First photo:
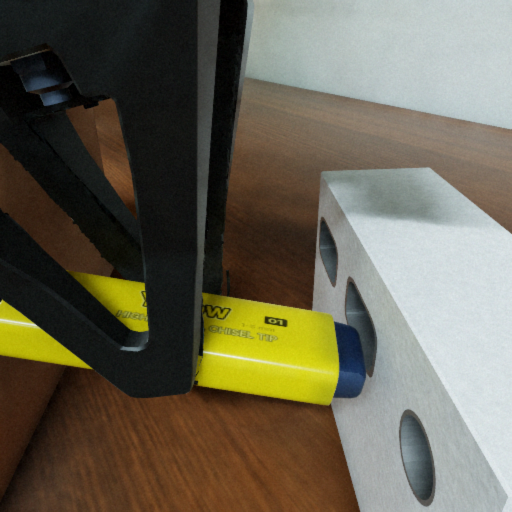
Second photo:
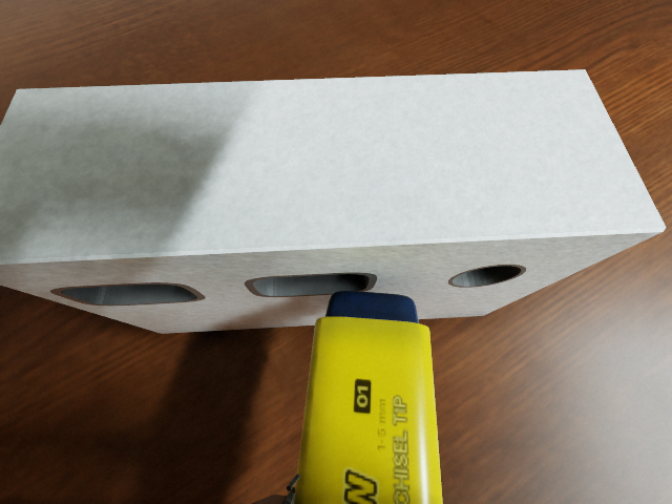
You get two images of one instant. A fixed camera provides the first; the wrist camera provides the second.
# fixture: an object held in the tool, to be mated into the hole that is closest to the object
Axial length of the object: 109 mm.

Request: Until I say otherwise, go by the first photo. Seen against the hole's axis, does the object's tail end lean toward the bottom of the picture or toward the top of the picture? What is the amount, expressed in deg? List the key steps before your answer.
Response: Leading end at (359, 361)
50 mm back along its center line: (153, 328)
If it were straight, that would be at (148, 373)
The difference has a component of 44.7 px toward the top of the picture
At about 4.31 px/mm, that's 44.7 / 4.31 = 10.4 mm
Its tail end leans asin(10.4 / 50) = 12° that way, so its leading end points toward the bottom of the picture
Answer: 12 deg up

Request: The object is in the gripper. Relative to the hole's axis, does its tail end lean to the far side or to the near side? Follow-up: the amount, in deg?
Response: 0 deg

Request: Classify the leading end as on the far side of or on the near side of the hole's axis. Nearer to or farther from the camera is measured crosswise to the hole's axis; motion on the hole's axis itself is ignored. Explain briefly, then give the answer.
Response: The first photo: leading end at (359, 361), hole at (358, 323)
The second photo: leading end at (371, 298), hole at (312, 286)
Let g be the gap along the axis, d the offset away from the first photo's camera, and s the offset downward in the first photo
s ≈ 9.4 mm
In the first photo it looks 0.7 mm out along the axis: 0.96 g + 0.26 d - 0.01 s = 0.7
In the second photo it looks 13.3 mm across the axis (right is positive): -0.72 d + 0.7 s = 13.3
Solving: g = 3.4 mm, d = -9.3 mm
Answer: near side

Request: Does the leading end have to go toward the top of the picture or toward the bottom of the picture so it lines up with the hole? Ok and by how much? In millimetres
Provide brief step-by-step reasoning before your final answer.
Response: Leading end at (359, 361), hole at (358, 323)
Gap along the axis ≈ 3.4 mm
Pushed straight in, it lands at (373, 360)
Its miss has a component of 37.9 px toward the bottom of the picture
Scale that way ≈ 4.04 px/mm
Offset = 37.9 / 4.04 = 9.4 mm
Answer: 9.4 mm up
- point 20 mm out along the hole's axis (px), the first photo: (283, 327)
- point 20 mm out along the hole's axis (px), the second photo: (315, 380)
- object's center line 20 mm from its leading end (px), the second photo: (369, 393)
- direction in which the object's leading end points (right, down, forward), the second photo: [0.08, -0.85, 0.52]
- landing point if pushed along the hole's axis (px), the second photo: (369, 284)
